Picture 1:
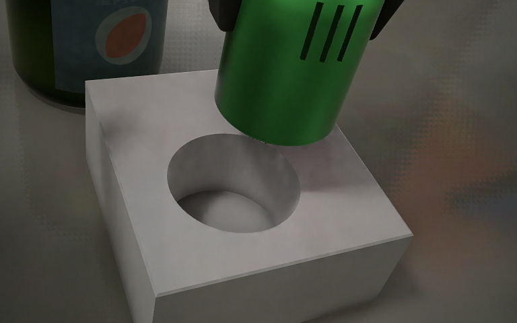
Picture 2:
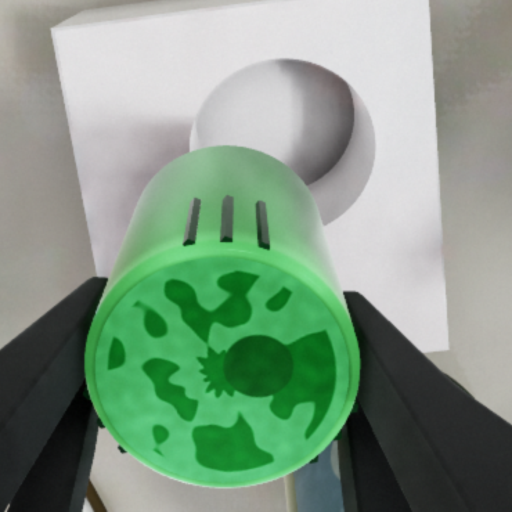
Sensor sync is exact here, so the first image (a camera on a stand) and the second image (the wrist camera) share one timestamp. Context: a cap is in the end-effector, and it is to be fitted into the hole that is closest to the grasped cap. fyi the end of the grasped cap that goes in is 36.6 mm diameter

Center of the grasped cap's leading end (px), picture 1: (275, 103)
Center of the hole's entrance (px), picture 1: (234, 179)
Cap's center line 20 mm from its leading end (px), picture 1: (292, 46)
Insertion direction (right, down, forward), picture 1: [-0.19, 0.70, 0.69]
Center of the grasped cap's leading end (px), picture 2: (226, 235)
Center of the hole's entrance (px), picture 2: (282, 150)
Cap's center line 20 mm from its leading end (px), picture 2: (224, 284)
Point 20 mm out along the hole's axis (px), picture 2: (289, 181)
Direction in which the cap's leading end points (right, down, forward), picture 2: [0.03, -0.24, 0.97]
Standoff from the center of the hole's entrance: 19.4 mm
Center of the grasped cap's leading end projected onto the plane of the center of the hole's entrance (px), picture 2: (226, 199)
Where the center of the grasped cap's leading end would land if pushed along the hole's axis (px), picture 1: (262, 151)
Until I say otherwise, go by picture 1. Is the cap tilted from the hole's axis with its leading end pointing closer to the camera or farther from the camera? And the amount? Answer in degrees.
0°
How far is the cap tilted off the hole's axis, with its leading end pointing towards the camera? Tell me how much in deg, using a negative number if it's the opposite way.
0
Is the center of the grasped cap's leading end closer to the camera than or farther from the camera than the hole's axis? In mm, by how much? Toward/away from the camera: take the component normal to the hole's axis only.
15.2 mm farther
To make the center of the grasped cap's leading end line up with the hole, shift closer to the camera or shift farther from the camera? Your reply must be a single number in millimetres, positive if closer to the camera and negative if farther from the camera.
15.2
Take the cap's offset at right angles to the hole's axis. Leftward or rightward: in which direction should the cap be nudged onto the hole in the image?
Leftward
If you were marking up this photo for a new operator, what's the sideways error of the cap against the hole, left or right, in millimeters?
Right, 6.0 mm
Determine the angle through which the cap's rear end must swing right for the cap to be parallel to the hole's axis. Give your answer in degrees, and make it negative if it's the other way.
-1
